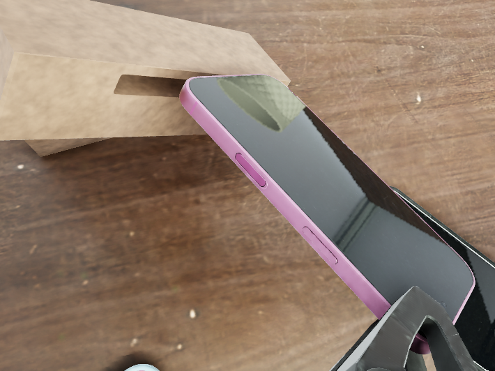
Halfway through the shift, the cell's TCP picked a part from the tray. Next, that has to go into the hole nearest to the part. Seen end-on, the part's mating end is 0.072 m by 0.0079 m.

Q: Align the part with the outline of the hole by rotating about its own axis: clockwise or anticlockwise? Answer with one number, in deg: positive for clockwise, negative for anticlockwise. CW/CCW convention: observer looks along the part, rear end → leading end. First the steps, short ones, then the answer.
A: Across its leading end, its midline runs from (223, 86) to (230, 73)
Matched to the hole, that would run from (223, 86) to (230, 73)
So it's rolled about 0°
So: 0

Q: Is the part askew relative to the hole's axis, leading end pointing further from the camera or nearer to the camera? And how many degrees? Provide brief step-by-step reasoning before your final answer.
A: If it were straight, the part would be seen about 53° from end-on
It's seen about 61° from end-on
Its rear end leans 61 - 53 = 8° further from the camera, so its leading end points nearer to the camera
So: Nearer, 8°

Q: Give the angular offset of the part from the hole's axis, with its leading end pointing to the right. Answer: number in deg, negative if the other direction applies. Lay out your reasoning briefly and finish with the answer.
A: Leading end at (226, 80)
50 mm back along its center line: (295, 150)
If it were straight, that would be at (285, 152)
The difference has a component of 10.1 px to the right
At about 2.22 px/mm, that's 10.1 / 2.22 = 4.5 mm
Its rear end leans asin(4.5 / 50) = 5° that way, so its leading end points to the left
So: -5

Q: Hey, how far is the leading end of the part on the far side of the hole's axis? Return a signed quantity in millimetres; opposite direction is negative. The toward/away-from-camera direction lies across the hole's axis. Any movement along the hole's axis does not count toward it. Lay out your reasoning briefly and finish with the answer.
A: Leading end at (226, 80), hole at (187, 88)
Gap along the axis ≈ 13.3 mm
Pushed straight in, it lands at (212, 62)
Its miss has a component of 5.7 px nearer to the camera
Scale that way ≈ 1.32 px/mm
Offset = 5.7 / 1.32 = 4.3 mm
So: -4.3

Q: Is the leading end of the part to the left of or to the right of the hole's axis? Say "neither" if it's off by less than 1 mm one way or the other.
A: Right

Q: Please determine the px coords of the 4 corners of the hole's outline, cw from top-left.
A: (121, 73), (246, 84), (237, 100), (112, 94)

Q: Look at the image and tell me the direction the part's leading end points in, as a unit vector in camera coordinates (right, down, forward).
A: [-0.68, -0.69, 0.25]

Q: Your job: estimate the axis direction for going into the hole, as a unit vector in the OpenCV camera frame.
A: [-0.59, -0.71, 0.38]
